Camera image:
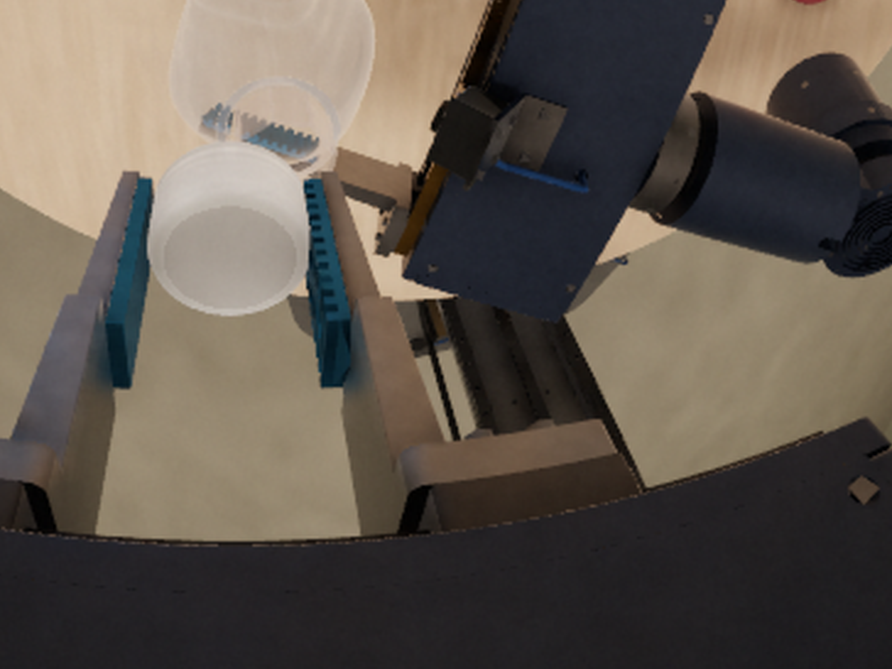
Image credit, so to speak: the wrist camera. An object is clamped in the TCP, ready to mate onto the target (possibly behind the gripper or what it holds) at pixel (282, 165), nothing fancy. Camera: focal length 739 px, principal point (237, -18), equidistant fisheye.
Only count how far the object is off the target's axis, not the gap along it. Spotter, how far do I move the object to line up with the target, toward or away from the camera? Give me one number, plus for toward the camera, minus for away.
-5.3 mm
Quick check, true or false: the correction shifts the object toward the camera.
False
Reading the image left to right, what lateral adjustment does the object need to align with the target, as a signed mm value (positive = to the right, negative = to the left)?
+12.7 mm
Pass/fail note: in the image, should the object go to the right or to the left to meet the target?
To the right
